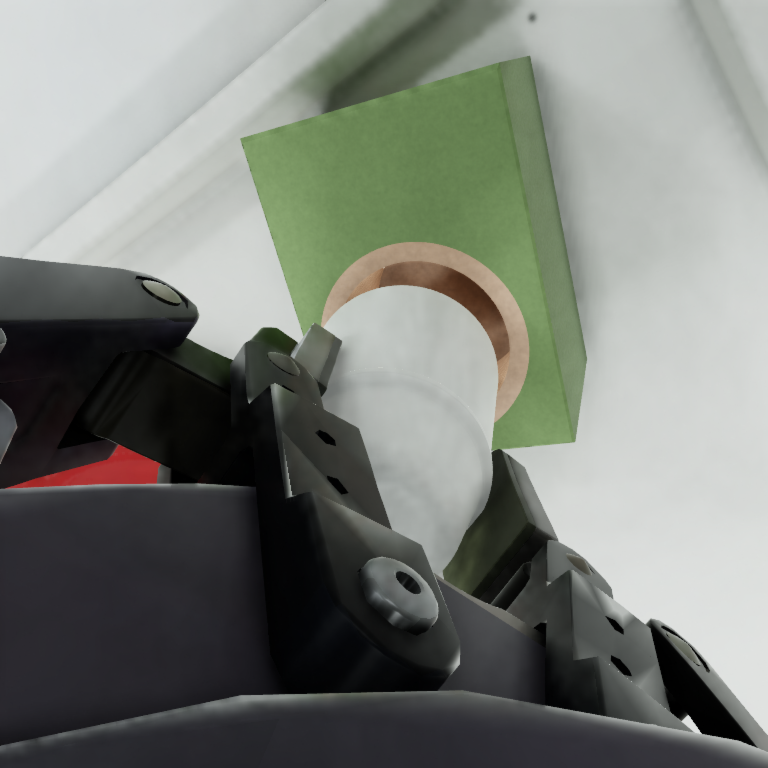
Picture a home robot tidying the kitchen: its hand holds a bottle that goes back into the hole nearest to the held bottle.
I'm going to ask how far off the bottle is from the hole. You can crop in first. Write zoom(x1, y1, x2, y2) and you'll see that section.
zoom(280, 250, 620, 590)
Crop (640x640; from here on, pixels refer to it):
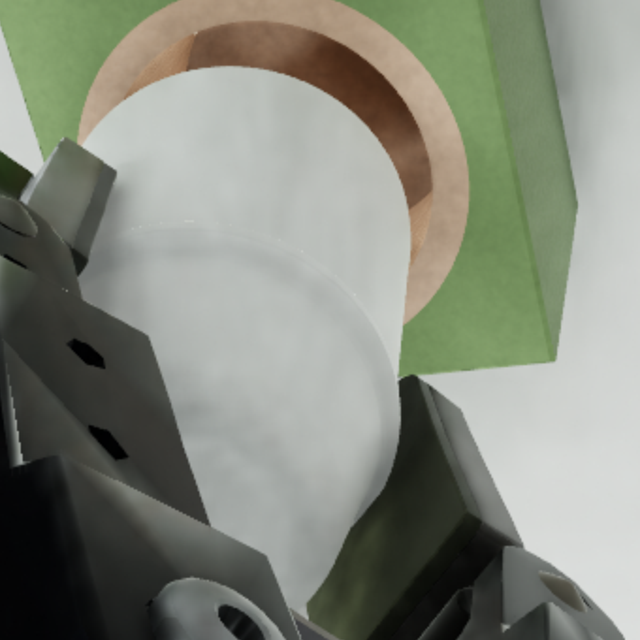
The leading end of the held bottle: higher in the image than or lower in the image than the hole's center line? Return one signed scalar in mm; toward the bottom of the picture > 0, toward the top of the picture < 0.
+0.5
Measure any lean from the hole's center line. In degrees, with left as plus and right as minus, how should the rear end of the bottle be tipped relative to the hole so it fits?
+11°
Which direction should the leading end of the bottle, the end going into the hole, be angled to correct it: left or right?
right
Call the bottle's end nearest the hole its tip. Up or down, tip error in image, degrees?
Down 3°
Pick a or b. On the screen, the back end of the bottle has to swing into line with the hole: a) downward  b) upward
a
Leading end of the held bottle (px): (233, 236)
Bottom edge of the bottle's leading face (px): (230, 392)
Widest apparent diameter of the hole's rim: 333 px
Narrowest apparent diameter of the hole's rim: 299 px
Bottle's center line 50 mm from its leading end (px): (194, 422)
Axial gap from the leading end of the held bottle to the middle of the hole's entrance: 17.5 mm
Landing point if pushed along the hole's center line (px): (266, 187)
